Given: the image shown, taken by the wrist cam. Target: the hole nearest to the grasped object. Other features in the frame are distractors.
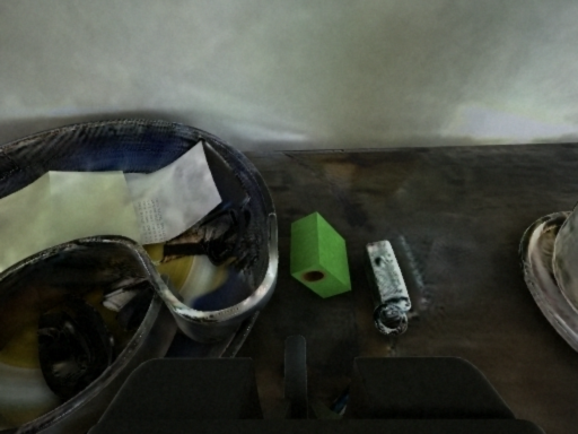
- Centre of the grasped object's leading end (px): (295,337)
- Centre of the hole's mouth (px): (313,276)
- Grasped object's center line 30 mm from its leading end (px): (295,399)
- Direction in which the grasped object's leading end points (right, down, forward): [0.01, -0.76, 0.64]
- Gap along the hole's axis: 38.6 mm
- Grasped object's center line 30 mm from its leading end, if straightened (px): (294,399)
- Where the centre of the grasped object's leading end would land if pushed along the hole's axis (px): (295,277)
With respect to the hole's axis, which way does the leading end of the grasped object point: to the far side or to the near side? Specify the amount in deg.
Near side, 2 deg
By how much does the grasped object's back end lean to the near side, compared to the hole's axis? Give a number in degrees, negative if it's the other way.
-2
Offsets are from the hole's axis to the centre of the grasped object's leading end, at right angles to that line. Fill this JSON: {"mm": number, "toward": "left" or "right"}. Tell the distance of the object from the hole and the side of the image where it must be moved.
{"mm": 11.6, "toward": "right"}
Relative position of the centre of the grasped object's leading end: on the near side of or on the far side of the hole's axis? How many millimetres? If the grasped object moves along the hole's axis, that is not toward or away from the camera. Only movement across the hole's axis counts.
Far side, 0.9 mm
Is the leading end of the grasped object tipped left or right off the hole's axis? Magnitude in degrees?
Left, 1 deg
